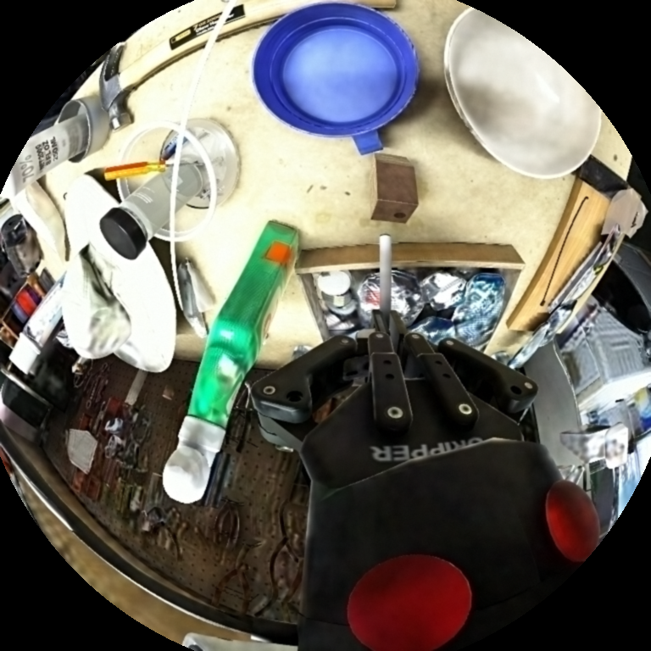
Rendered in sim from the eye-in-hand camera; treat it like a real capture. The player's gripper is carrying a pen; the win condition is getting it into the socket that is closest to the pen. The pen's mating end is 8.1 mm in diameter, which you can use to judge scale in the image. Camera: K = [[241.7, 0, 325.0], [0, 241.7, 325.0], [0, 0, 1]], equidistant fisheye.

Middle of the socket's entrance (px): (399, 215)
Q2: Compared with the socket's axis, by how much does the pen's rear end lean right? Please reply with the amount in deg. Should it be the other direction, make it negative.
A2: 0
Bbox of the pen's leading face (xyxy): [379, 233, 390, 237]
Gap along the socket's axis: 1.91 cm
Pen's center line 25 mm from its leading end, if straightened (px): (385, 269)
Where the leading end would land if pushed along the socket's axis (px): (384, 212)
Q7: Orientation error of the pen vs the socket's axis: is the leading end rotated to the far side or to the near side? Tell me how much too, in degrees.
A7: 2 degrees to the near side
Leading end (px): (385, 235)
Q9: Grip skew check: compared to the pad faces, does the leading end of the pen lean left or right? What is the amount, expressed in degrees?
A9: 0 degrees
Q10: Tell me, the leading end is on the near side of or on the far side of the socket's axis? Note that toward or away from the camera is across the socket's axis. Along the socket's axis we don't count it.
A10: Near side
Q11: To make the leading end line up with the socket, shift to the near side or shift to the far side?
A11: Far side
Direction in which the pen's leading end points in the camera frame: [0.03, -1.00, -0.02]
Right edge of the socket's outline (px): (405, 215)
